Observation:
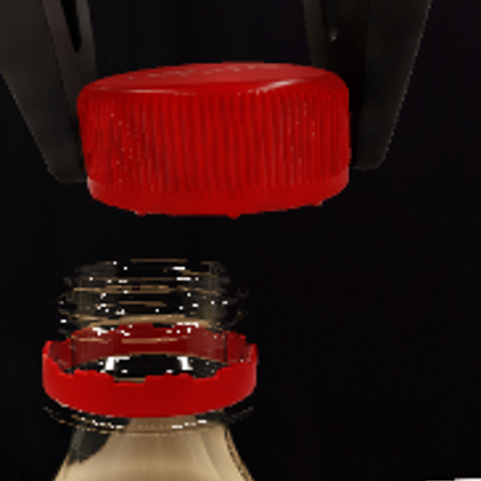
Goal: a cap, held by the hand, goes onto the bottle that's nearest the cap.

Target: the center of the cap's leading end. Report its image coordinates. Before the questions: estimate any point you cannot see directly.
[218, 176]

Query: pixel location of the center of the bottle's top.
[147, 266]

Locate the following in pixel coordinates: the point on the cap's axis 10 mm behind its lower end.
[211, 93]

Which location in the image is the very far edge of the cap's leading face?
[208, 149]

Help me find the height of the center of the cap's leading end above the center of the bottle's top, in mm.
11.8 mm

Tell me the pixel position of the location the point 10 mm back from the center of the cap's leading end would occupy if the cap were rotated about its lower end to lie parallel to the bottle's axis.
[216, 94]

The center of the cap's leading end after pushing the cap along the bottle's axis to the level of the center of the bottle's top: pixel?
[218, 275]

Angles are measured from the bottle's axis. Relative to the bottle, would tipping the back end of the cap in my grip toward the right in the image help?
Yes

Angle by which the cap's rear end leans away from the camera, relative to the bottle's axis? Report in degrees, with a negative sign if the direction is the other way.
-18

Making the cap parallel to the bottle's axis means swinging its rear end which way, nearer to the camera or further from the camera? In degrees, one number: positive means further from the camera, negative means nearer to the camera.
18

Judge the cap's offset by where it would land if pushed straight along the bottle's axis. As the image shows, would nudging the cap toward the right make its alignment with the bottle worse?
Yes

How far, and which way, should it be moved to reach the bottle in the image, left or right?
8.9 mm left

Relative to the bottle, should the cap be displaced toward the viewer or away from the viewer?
Away from the viewer

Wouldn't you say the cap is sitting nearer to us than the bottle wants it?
Yes
